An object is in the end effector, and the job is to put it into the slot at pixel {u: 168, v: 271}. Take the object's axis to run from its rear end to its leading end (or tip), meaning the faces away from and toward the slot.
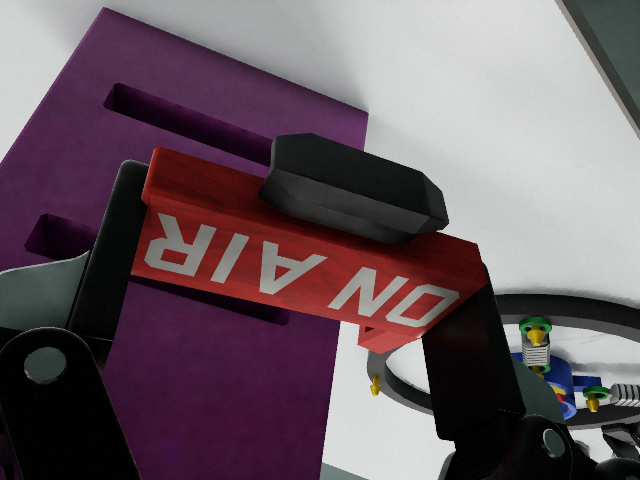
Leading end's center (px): (286, 289)
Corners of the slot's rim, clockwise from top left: (43, 211), (294, 289), (287, 327), (21, 249)
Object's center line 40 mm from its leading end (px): (367, 178)
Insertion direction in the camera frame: [-0.35, 0.48, 0.80]
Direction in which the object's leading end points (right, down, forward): [-0.42, 0.58, 0.70]
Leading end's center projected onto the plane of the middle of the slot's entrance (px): (253, 334)
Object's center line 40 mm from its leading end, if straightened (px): (353, 197)
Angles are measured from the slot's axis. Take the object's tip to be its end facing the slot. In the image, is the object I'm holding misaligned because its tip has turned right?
No
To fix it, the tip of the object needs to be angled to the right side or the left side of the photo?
It needs to be angled to the right side.
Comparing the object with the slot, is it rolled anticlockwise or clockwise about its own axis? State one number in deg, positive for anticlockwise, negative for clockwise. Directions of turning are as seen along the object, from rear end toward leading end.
7
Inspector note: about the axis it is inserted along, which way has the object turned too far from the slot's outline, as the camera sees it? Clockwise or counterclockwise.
counterclockwise
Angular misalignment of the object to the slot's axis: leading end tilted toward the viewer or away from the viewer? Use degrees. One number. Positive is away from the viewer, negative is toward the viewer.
-9
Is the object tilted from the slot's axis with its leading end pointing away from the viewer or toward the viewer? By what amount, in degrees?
Toward, 9°
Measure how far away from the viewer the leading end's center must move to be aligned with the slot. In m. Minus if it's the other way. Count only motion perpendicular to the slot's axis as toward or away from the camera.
0.007
